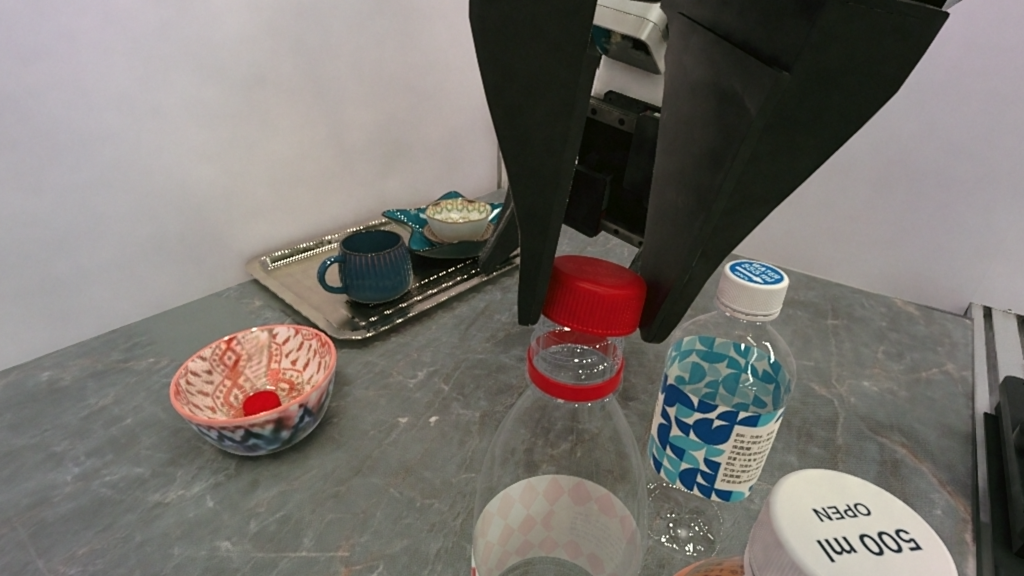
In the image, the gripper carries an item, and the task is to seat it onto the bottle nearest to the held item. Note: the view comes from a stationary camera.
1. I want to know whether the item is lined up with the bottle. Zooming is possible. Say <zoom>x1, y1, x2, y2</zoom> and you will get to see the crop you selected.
<zoom>480, 220, 660, 400</zoom>
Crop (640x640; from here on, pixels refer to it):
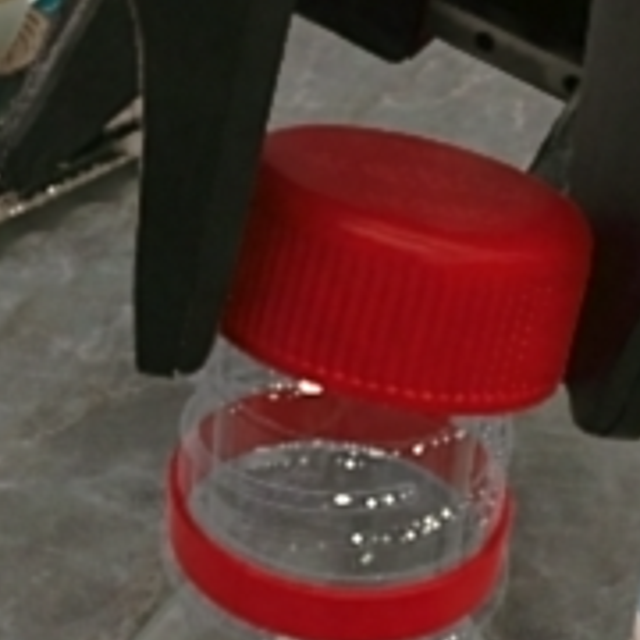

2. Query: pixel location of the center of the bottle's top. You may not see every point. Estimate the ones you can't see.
(350, 362)

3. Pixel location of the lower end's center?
(377, 330)

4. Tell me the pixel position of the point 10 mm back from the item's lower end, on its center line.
(407, 210)

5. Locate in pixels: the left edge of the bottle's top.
(198, 345)

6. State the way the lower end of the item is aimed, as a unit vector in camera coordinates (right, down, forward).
[-0.17, 0.92, 0.35]

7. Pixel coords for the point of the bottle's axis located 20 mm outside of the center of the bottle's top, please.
(373, 137)

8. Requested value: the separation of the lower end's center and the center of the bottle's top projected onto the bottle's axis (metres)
0.0041 m

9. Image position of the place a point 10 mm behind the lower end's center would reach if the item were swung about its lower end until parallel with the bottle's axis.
(389, 217)

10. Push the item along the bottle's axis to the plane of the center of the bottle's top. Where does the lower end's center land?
(372, 373)

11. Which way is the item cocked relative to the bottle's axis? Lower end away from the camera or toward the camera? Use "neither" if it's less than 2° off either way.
Toward

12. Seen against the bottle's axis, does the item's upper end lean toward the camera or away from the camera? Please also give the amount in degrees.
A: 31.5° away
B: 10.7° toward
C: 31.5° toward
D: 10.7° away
D

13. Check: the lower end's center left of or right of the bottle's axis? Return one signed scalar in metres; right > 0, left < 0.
0.0018

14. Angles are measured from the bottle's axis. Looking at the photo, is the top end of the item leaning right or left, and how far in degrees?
Right, 7.4°

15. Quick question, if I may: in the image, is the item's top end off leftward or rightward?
It is off 7.4° rightward.
